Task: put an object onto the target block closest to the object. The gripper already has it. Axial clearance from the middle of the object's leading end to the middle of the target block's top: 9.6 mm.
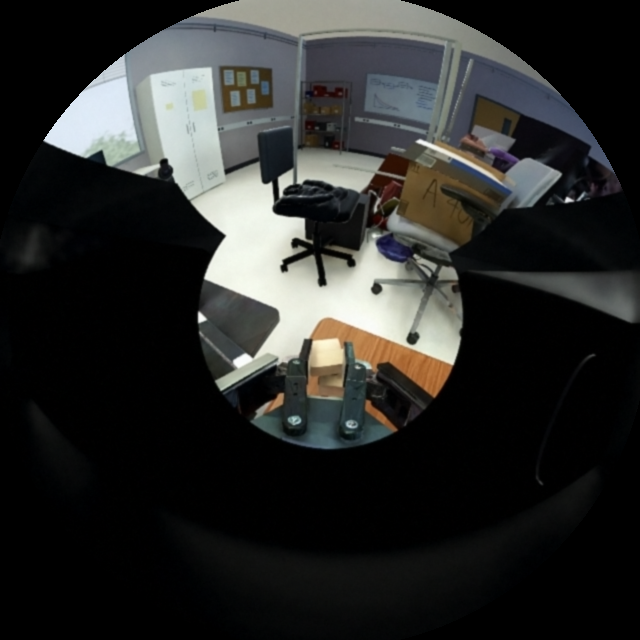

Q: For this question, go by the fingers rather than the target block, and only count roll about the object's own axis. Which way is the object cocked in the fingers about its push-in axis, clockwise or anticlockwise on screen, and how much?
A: anticlockwise, 15°
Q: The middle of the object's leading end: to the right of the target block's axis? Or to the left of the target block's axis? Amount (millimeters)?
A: Left, 10.8 mm
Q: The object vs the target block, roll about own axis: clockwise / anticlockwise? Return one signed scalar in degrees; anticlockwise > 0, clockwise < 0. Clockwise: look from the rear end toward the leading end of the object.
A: +15
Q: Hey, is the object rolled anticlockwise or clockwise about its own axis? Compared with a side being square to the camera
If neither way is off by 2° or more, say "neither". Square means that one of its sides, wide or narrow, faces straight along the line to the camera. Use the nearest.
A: Anticlockwise
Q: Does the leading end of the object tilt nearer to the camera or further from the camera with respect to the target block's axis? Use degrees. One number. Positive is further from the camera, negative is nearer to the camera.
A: -10
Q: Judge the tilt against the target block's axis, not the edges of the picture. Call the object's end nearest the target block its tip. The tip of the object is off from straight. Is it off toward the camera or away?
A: toward
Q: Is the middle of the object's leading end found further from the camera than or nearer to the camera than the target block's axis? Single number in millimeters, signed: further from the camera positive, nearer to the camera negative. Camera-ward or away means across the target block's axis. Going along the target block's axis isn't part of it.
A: +3.2
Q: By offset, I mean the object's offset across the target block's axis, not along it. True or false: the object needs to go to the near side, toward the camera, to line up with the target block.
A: True
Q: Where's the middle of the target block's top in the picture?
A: [334, 371]
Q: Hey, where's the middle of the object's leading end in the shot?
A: [324, 362]
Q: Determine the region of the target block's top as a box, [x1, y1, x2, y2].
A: [317, 355, 351, 387]
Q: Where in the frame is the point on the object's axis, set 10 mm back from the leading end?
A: [324, 355]
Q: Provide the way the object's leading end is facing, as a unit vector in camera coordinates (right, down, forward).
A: [-0.03, 0.73, 0.68]
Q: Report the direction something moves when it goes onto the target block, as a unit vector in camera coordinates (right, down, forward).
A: [-0.02, 0.61, 0.79]
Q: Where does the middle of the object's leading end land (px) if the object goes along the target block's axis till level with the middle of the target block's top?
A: [323, 366]
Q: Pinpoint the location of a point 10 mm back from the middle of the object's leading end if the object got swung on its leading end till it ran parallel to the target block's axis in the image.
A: [324, 356]
